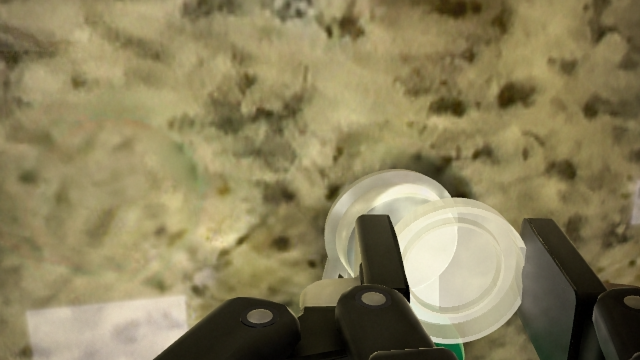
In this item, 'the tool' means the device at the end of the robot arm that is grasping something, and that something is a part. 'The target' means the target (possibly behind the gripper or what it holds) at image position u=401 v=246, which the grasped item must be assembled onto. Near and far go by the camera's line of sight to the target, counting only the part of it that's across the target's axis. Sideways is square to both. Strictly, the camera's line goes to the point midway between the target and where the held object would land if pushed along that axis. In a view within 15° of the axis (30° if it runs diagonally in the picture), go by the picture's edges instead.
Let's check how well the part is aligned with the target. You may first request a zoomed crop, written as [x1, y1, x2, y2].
[170, 0, 530, 360]
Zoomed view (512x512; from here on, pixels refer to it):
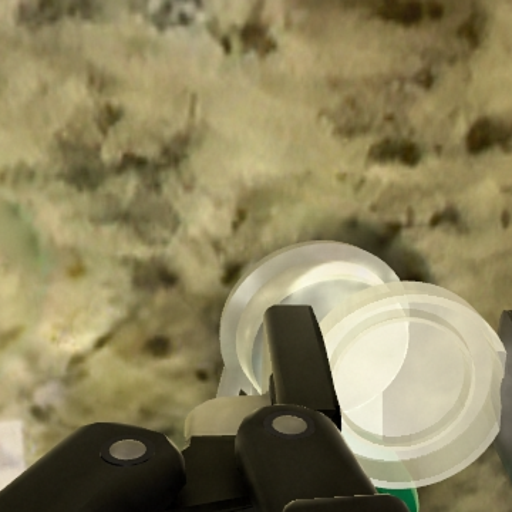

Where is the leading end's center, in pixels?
(397, 374)

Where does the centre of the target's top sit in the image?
(329, 349)

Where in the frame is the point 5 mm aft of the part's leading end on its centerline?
(403, 388)

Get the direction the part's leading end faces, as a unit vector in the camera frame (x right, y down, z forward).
[-0.03, -0.33, 0.94]

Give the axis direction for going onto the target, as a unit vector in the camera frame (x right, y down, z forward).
[-0.21, -0.36, 0.91]

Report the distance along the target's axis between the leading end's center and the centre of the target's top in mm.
6 mm

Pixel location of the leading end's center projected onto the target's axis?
(341, 367)

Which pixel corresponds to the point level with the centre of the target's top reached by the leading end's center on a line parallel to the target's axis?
(384, 357)

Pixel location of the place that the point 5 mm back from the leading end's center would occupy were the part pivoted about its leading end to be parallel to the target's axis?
(409, 389)

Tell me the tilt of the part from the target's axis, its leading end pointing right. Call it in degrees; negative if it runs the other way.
7

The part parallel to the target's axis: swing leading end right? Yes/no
No

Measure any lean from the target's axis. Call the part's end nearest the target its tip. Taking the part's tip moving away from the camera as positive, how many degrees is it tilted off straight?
8°

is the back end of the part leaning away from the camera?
no

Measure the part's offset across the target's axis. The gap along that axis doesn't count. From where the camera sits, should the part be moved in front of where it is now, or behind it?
in front

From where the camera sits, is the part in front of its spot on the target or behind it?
behind

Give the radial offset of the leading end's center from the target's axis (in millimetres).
10
